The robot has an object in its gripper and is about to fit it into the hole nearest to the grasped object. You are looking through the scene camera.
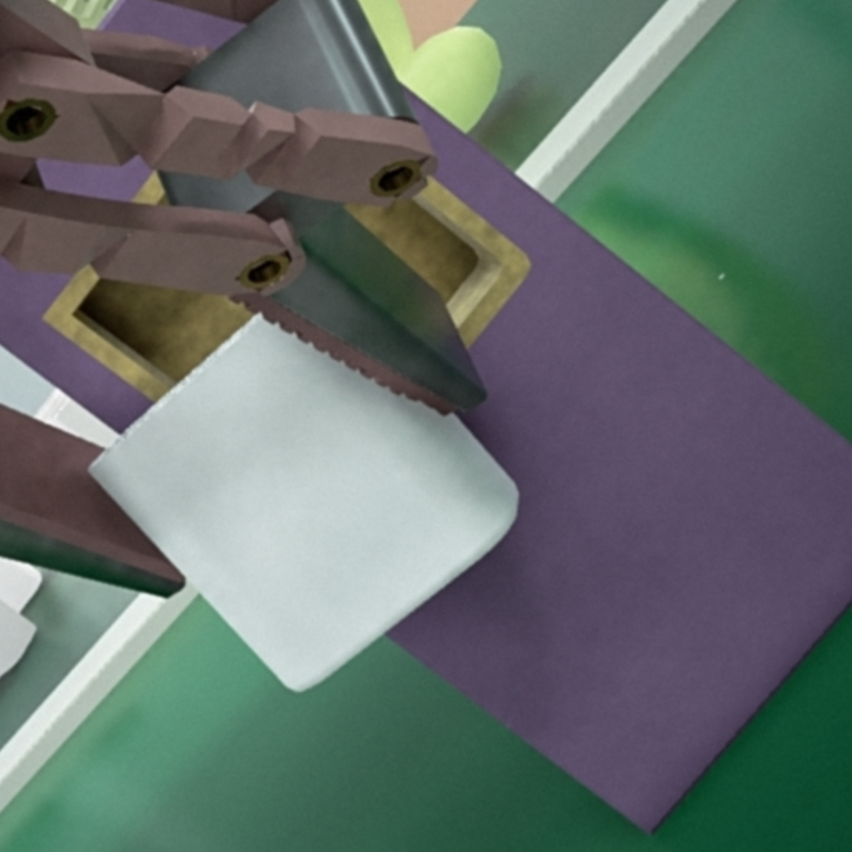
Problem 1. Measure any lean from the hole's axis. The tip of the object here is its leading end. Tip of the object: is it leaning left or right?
Right.
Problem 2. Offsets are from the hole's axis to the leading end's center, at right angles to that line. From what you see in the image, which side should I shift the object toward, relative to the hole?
The left
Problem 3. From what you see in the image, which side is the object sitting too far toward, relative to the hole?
The right
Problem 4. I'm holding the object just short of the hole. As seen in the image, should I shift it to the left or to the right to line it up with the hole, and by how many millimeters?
To the left, 3.5 mm
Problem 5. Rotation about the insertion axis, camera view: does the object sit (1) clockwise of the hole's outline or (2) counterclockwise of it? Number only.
1
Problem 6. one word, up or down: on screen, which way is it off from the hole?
down
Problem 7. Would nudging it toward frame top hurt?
No
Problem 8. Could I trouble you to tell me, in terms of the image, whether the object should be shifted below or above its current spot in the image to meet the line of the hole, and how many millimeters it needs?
Above, 24.7 mm
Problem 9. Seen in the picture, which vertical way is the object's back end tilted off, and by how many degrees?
Down, 3.6°
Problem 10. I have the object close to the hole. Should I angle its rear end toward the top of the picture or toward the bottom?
Top
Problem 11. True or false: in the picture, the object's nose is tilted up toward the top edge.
True
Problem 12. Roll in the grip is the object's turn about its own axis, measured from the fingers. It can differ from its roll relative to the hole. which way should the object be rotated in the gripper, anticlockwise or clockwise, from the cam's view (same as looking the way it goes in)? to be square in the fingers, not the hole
clockwise
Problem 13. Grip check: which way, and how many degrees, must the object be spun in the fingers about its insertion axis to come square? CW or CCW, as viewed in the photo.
CW 6.4°
